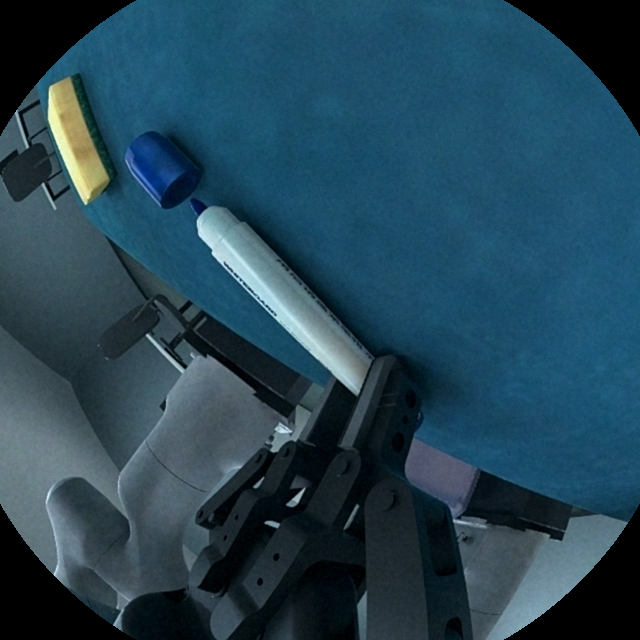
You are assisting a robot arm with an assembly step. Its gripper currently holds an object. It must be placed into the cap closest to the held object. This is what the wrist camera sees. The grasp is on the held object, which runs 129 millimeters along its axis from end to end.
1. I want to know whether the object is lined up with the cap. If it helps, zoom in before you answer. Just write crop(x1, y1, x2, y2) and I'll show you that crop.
crop(130, 150, 240, 260)
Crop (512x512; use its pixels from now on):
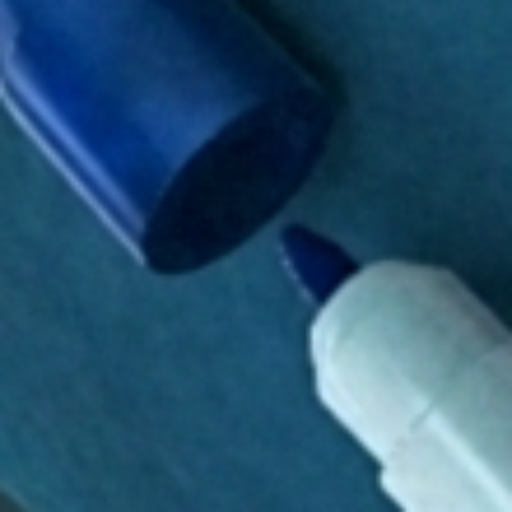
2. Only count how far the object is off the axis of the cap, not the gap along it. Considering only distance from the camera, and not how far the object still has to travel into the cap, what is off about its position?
It is too close to the camera
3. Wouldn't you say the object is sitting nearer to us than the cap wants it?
Yes
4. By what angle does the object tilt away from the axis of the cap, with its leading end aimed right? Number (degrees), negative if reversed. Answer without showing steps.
0
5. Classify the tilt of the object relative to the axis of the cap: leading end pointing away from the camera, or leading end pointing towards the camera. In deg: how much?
1 degree away
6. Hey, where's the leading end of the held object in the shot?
(288, 232)
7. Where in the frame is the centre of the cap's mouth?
(241, 186)
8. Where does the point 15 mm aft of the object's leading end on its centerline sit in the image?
(412, 362)
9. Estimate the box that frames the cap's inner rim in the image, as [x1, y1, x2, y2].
[171, 118, 309, 252]
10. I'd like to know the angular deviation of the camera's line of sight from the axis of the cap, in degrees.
63
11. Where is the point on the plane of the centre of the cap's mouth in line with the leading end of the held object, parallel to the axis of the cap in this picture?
(234, 175)
